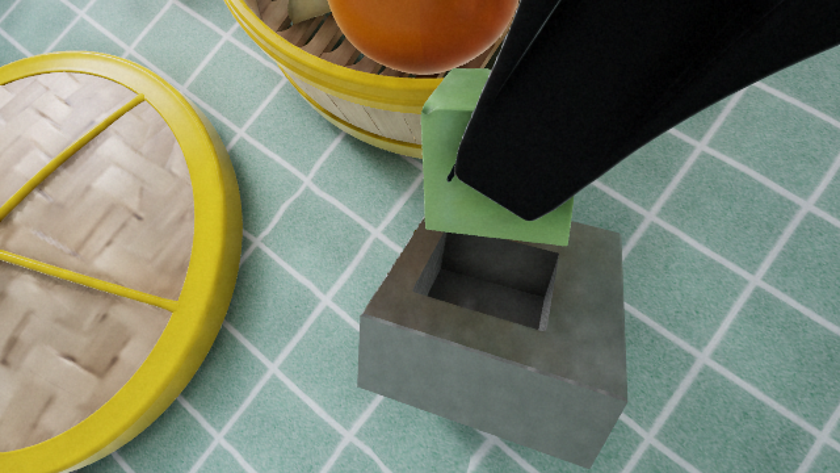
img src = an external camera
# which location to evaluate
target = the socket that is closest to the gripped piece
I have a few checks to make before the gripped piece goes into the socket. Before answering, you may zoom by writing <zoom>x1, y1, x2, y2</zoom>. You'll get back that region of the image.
<zoom>330, 130, 620, 420</zoom>
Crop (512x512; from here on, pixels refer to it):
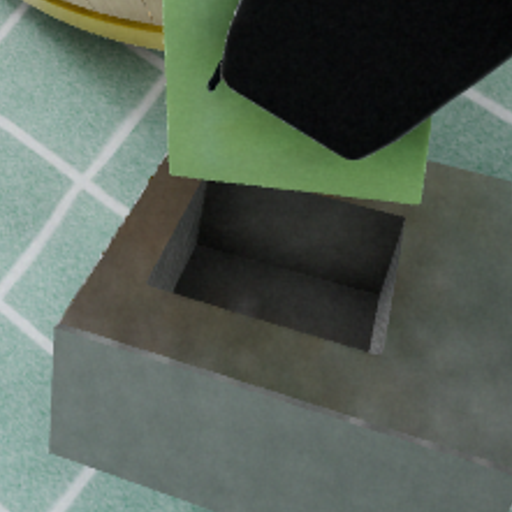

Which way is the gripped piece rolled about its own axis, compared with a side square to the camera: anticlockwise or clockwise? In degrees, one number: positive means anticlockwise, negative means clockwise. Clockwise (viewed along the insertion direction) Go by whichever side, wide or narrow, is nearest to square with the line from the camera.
-5

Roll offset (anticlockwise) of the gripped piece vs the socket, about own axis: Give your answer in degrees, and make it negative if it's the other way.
4

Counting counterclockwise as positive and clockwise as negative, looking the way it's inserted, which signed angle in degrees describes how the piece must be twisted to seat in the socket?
-4°

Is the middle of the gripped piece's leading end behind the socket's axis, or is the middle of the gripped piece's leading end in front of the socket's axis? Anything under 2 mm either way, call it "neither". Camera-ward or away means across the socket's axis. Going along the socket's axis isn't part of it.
neither

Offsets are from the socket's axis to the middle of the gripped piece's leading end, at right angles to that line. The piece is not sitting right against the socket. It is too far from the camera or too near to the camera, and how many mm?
Too near to the camera, by 1 mm.
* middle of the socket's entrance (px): (285, 248)
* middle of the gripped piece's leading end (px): (305, 132)
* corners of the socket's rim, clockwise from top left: (209, 165), (405, 217), (384, 357), (144, 284)
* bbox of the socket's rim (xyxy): [144, 165, 405, 357]
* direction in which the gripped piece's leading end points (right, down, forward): [0.04, 0.84, 0.54]
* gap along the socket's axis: 24 mm
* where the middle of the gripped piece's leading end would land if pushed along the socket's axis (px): (277, 251)
